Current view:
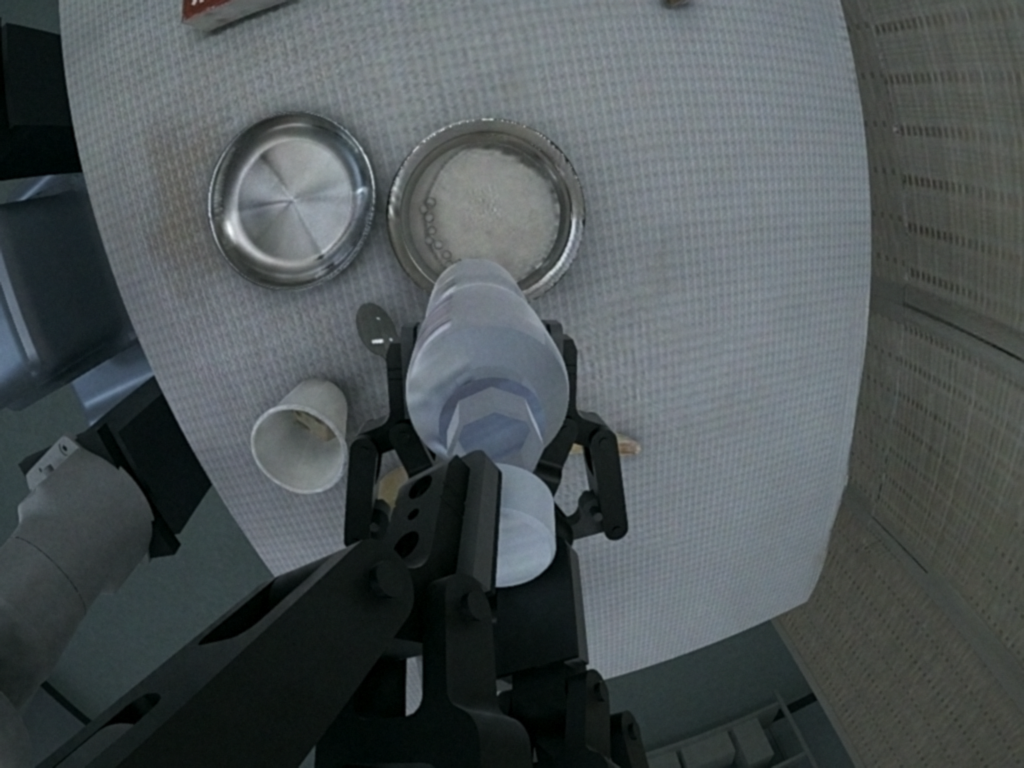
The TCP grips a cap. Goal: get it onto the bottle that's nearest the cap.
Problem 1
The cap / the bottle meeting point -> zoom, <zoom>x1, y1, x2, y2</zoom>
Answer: <zoom>390, 400, 610, 620</zoom>
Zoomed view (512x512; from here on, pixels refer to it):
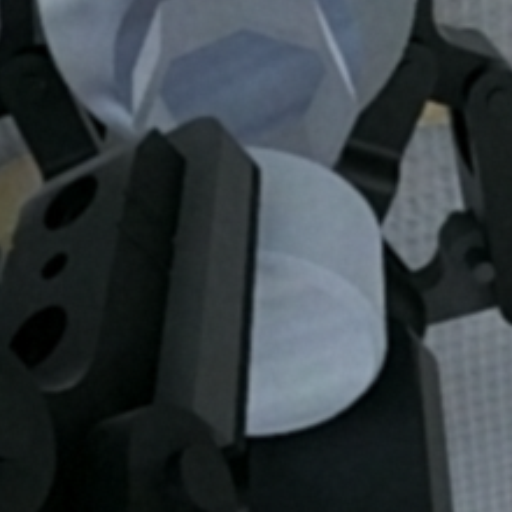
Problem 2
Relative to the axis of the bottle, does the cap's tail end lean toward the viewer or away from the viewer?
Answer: Away
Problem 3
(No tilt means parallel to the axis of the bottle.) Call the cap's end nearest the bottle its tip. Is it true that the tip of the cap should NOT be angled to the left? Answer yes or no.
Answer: no
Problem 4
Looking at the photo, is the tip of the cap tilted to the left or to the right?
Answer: To the right.
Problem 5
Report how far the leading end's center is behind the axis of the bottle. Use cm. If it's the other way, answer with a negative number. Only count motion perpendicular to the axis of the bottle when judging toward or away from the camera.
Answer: 1.39
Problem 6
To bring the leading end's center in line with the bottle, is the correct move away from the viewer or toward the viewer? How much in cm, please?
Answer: Toward, 1.39 cm
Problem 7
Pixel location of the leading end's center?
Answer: [246, 247]
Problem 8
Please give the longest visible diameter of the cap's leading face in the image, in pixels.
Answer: 268 px
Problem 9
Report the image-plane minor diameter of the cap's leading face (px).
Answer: 185 px
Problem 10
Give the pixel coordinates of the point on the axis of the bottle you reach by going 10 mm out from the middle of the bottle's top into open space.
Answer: [253, 169]
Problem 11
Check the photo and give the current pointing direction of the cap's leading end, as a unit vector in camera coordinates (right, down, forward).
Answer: [0.03, -0.52, 0.86]
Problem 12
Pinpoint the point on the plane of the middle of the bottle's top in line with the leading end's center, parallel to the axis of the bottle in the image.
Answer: [242, 218]
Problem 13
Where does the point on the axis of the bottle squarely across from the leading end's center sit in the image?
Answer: [250, 147]
